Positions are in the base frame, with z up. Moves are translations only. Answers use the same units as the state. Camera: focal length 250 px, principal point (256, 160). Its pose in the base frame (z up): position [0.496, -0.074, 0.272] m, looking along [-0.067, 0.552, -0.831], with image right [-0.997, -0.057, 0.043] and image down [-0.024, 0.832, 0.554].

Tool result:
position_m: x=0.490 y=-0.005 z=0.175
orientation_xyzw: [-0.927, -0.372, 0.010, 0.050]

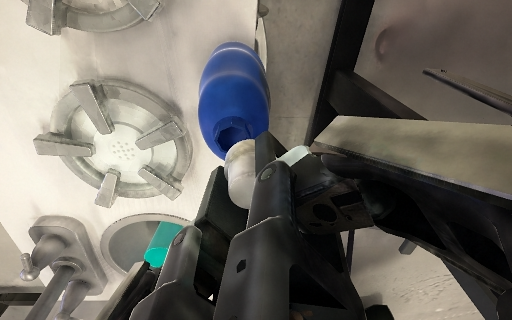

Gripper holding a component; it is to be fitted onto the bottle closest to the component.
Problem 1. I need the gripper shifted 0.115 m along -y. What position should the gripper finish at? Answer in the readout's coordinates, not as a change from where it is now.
x=0.490 y=-0.120 z=0.175
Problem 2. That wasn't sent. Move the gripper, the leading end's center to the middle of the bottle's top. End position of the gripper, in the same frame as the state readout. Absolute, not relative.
x=0.499 y=-0.006 z=0.156
